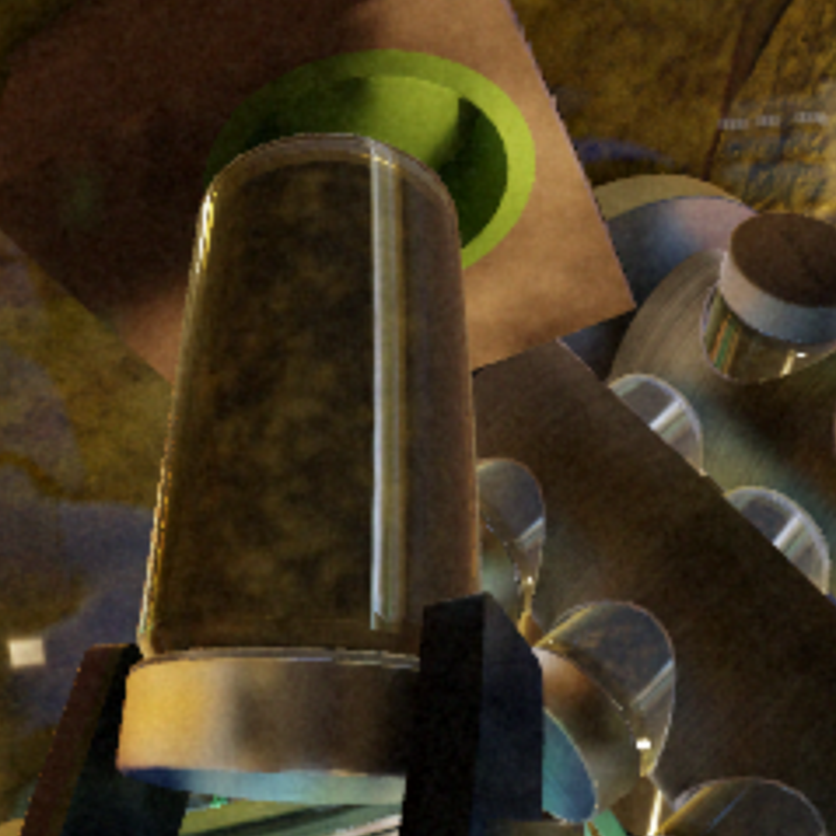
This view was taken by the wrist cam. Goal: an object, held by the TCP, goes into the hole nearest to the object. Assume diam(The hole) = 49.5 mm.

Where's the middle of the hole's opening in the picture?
(371, 189)
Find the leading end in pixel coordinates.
(328, 217)
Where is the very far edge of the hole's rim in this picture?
(379, 280)
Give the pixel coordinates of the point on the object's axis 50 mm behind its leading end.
(319, 490)
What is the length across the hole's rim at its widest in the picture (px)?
278 px
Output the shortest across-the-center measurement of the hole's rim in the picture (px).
203 px
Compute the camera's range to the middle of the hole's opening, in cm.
16.2 cm
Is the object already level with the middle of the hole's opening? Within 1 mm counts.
no
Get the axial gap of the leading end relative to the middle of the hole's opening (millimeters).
7.4 mm
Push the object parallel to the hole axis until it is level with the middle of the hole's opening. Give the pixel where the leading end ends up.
(325, 187)
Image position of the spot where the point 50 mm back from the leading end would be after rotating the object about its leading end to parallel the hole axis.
(348, 478)
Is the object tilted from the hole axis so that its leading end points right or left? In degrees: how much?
right, 5°
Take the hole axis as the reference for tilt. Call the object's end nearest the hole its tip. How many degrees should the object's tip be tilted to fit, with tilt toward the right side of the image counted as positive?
-5°
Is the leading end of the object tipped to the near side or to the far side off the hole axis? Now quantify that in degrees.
near side, 4°
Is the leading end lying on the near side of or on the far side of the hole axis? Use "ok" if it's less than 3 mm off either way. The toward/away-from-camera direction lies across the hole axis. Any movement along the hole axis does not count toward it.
ok
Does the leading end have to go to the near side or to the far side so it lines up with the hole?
far side
